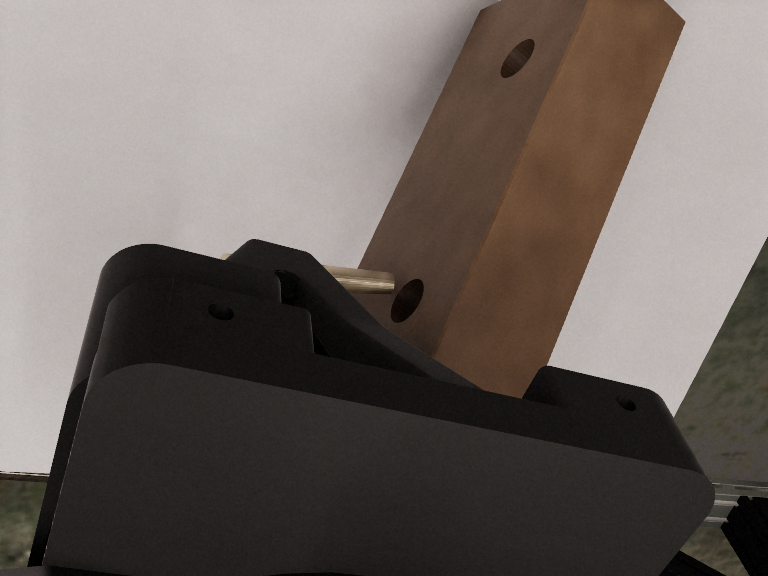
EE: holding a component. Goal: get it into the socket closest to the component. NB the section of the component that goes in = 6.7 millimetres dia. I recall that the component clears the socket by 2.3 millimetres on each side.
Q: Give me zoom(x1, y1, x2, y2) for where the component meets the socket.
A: zoom(320, 190, 480, 350)
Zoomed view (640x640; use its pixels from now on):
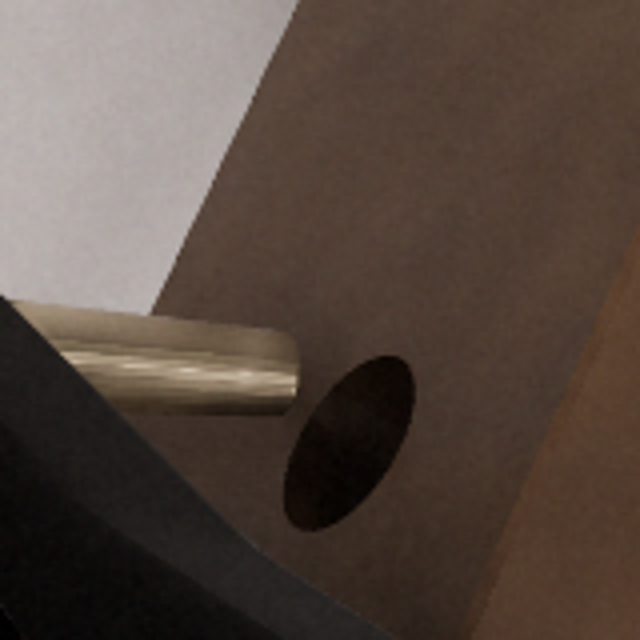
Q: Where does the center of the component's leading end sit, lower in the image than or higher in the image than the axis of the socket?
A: higher
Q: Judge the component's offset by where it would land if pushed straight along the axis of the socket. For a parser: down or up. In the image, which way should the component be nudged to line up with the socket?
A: down
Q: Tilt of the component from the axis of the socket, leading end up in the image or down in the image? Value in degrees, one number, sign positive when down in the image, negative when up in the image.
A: -24
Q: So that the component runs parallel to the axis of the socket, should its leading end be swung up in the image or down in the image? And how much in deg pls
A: 24° down
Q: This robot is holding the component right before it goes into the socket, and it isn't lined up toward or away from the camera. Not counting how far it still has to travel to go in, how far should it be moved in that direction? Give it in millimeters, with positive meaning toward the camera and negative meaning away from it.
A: +7.6 mm
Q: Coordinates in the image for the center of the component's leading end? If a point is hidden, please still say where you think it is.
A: x=282, y=374
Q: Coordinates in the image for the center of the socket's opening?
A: x=347, y=442
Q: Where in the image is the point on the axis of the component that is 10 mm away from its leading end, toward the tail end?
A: x=127, y=363
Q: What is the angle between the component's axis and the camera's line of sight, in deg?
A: 61
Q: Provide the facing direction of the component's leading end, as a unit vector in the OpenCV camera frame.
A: [0.88, 0.06, 0.48]
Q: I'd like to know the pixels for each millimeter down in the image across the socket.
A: 17.8
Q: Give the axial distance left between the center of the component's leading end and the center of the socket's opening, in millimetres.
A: 2.0
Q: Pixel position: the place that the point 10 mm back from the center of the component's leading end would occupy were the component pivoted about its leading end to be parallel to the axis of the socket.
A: x=148, y=290
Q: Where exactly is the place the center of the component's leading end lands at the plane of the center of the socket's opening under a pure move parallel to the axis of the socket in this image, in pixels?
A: x=307, y=390
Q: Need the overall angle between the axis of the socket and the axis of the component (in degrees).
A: 25
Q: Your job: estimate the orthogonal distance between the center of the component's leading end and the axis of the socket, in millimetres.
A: 7.8
